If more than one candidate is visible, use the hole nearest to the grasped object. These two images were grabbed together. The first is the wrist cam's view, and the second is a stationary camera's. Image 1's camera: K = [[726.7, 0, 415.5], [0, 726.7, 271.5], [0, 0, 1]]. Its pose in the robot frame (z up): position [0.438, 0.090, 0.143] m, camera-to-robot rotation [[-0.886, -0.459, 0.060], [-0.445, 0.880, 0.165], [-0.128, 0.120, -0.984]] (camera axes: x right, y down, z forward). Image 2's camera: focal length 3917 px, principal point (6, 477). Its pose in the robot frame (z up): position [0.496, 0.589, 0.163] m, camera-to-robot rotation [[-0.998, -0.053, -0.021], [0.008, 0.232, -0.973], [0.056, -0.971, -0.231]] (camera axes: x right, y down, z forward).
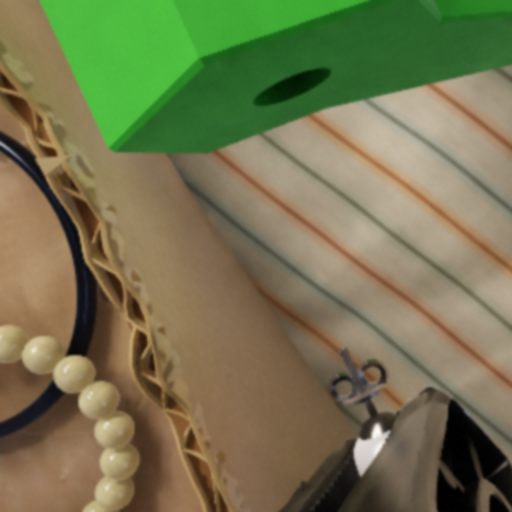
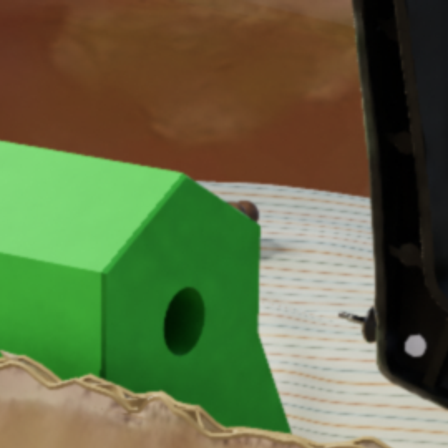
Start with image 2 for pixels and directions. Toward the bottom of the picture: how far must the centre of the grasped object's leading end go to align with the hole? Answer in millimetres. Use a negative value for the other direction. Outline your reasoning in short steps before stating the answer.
Leading end at (339, 313), hole at (184, 321)
Gap along the axis ≈ 27.0 mm
Pushed straight in, it lands at (164, 279)
Its miss has a component of 37.2 px toward the top of the picture
Scale that way ≈ 7.77 px/mm
Offset = 37.2 / 7.77 = 4.8 mm
So: 4.8
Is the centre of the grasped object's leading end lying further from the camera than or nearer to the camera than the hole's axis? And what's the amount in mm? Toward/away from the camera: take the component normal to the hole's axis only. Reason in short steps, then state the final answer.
Image 2: leading end at (339, 313), hole at (184, 321)
Image 1: leading end at (342, 347), hole at (292, 87)
Let g be the gap along the axis, d the offset away from image 2's camera, and s the offset downward in image 2
s ≈ -4.8 mm
In image 2 it looks 18.6 mm out along the axis: 0.82 g + 0.57 d = 18.6
In image 1 it looks -6.1 mm across the axis (right is positive): 1.0 d - 0.01 s = -6.1
Solving: g = 27.0 mm, d = -6.1 mm
So: 6.1 mm nearer
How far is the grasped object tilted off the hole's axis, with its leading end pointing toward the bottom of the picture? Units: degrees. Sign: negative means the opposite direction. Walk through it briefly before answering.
Leading end at (339, 313)
10 mm back along its center line: (405, 333)
If it were straight, that would be at (406, 327)
The difference has a component of 5.8 px toward the bottom of the picture
At about 8.17 px/mm, that's 5.8 / 8.17 = 0.7 mm
Its rear end leans asin(0.7 / 10) = 4° that way, so its leading end points toward the top of the picture
So: -4
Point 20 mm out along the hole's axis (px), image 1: (369, 259)
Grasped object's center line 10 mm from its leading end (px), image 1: (383, 433)
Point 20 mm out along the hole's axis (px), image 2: (311, 347)
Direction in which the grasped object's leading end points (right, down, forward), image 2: [-0.77, -0.26, 0.58]
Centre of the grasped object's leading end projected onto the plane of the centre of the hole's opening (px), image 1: (230, 101)
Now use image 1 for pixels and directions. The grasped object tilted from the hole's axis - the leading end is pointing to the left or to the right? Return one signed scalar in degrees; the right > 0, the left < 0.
-1
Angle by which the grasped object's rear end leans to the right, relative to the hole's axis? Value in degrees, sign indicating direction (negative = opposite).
1
